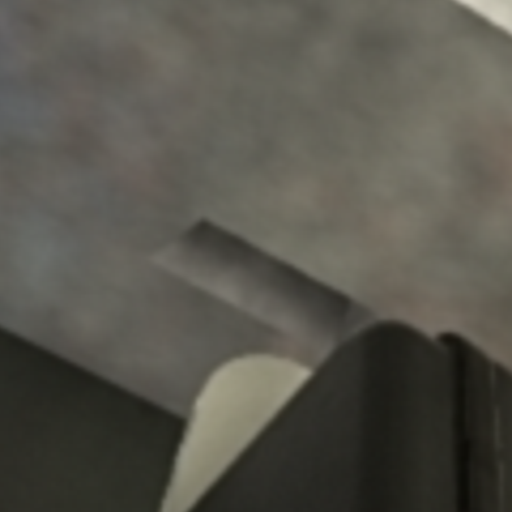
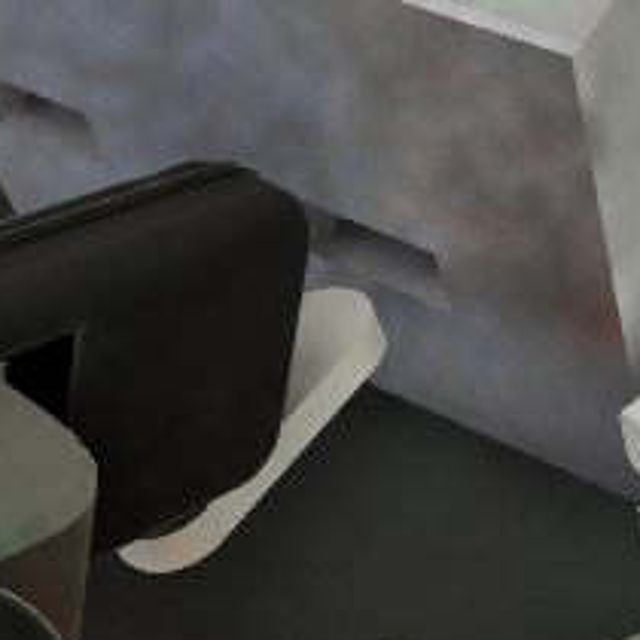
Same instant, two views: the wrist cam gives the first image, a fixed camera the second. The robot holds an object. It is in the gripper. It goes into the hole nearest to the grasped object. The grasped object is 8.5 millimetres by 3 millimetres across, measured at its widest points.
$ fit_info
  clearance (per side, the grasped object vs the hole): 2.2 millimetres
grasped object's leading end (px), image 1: (283, 374)
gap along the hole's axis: 4.7 mm
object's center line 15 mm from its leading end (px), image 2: (228, 444)
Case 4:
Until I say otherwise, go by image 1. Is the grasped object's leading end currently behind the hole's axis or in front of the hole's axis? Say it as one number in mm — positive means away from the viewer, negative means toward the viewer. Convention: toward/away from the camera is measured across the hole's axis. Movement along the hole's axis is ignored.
0.0
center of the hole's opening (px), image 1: (271, 291)
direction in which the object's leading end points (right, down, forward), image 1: [0.19, -0.78, 0.60]
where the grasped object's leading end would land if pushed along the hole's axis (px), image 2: (391, 257)
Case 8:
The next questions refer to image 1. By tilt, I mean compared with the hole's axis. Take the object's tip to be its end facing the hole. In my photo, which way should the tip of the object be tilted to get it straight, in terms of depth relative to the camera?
Toward the camera
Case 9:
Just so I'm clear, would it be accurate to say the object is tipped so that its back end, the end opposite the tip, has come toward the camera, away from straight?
Yes
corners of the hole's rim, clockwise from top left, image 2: (290, 195), (434, 253), (452, 312), (312, 254)
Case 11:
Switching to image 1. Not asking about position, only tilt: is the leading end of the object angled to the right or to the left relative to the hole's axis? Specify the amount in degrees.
2.3° left
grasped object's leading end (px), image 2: (356, 305)
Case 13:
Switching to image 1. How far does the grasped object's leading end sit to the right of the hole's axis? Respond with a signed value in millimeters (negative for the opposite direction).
2.1
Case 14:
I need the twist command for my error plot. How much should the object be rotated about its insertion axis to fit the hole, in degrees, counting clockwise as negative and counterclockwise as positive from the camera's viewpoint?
-14.6°
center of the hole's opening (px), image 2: (371, 254)
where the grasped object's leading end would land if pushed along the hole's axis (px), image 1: (306, 303)
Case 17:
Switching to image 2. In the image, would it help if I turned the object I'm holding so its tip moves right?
No
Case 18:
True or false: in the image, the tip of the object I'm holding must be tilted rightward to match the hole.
False
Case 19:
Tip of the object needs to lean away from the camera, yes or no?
No
